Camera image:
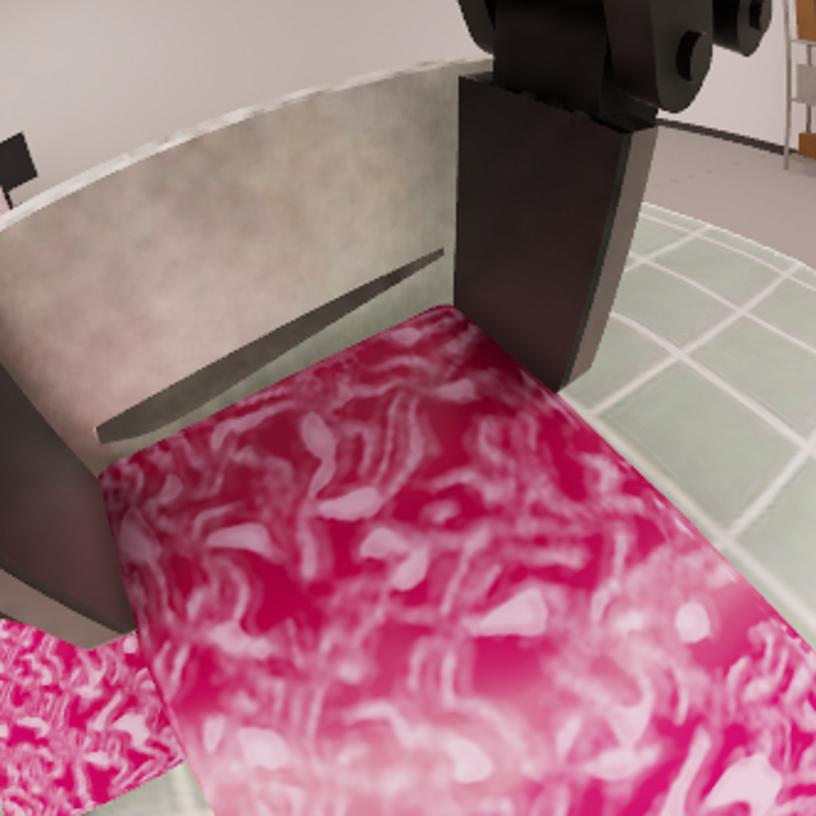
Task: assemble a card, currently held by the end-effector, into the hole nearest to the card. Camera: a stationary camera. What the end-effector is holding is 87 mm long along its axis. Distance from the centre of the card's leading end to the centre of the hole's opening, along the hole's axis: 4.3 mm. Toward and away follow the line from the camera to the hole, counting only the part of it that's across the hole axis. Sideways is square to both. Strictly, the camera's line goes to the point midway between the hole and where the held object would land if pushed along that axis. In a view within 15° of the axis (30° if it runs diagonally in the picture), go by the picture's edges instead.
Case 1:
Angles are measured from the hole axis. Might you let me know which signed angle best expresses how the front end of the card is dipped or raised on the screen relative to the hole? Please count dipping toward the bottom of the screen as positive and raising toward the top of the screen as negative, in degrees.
-13°
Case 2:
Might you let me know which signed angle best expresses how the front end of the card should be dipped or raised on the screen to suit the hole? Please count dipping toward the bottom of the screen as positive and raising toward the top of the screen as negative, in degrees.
+13°
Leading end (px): (277, 380)
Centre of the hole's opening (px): (292, 338)
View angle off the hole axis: 34°
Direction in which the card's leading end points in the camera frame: [-0.53, -0.56, 0.64]
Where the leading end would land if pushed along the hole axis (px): (264, 368)
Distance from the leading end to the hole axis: 6.0 mm
